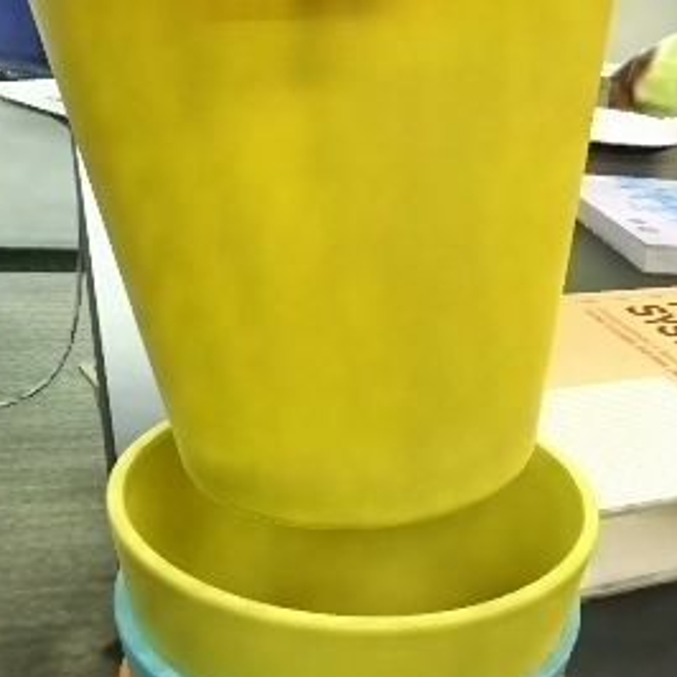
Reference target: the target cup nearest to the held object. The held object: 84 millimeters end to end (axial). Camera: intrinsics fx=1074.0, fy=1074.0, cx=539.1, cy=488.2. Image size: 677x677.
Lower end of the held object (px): (363, 445)
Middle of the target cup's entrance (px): (363, 483)
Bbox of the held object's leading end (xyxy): [184, 377, 534, 535]
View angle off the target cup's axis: 61°
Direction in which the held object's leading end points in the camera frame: [-0.02, 0.87, 0.49]
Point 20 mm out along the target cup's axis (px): (370, 371)
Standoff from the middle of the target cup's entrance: 7 mm
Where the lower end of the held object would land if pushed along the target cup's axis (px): (361, 481)
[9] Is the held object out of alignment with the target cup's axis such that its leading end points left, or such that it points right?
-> Right
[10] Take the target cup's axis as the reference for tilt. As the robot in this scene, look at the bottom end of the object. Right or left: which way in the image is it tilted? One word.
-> right
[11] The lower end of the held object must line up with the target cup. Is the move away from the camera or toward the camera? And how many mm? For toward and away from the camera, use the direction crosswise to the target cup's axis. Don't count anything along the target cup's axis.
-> 0 mm
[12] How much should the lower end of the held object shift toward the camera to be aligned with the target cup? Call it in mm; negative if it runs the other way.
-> 0
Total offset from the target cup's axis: 1 mm
